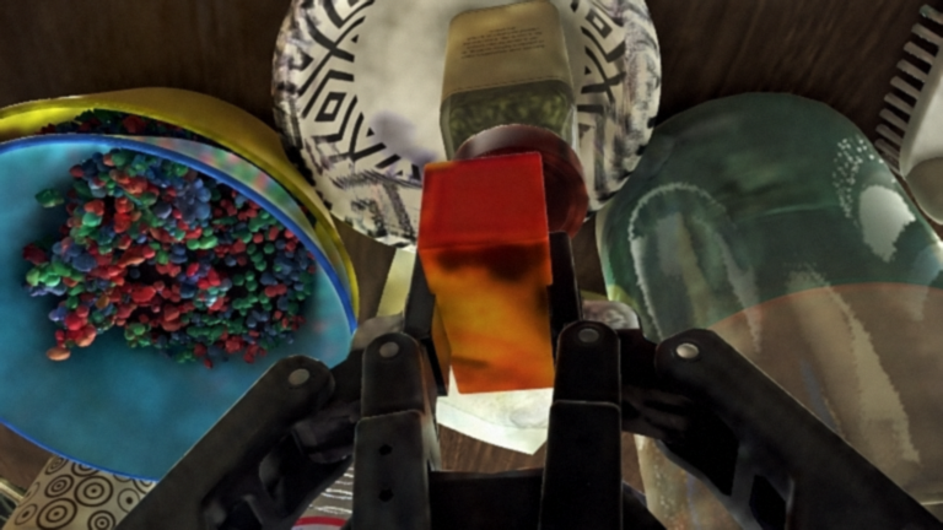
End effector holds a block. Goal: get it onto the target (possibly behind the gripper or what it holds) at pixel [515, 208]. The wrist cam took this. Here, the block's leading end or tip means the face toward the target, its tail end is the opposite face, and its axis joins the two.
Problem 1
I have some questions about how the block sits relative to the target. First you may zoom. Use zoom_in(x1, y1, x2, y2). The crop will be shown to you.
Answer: zoom_in(230, 10, 610, 390)
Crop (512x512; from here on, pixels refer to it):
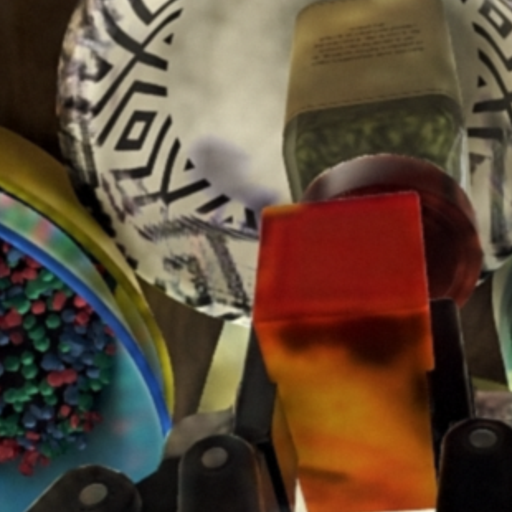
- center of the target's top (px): (384, 267)
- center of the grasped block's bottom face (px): (358, 311)
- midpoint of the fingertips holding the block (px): (358, 340)
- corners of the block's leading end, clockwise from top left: (260, 204), (418, 187), (436, 398), (310, 409)
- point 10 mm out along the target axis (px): (385, 295)
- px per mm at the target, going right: 4.5
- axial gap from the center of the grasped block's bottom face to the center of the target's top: 23.4 mm
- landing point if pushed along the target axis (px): (357, 243)
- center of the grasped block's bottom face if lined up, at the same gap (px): (387, 336)
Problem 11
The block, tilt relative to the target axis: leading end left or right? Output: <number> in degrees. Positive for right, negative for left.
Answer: -1
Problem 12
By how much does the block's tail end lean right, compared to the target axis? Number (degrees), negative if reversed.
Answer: 1
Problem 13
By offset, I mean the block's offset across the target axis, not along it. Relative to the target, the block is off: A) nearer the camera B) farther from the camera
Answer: A
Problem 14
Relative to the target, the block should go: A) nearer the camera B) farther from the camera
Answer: B
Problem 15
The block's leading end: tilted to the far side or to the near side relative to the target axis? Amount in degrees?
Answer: 5° to the near side
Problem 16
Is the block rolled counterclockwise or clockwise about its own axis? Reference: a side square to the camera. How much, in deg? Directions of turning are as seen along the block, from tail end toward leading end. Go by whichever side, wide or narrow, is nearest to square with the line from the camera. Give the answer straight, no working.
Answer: 6° counterclockwise
